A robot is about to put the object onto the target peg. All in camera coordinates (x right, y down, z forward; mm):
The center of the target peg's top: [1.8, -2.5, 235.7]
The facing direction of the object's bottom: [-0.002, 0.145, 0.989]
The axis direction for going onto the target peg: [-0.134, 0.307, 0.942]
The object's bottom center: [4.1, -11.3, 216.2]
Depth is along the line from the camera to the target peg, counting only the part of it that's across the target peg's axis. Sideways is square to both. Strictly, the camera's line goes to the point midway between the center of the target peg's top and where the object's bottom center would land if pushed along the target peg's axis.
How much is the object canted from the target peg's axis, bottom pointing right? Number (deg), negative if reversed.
3

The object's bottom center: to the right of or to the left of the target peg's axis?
Left

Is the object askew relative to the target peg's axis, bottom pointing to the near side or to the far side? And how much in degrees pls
12° to the far side

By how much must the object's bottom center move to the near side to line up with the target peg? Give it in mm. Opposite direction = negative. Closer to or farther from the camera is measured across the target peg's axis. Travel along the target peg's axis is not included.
2.0
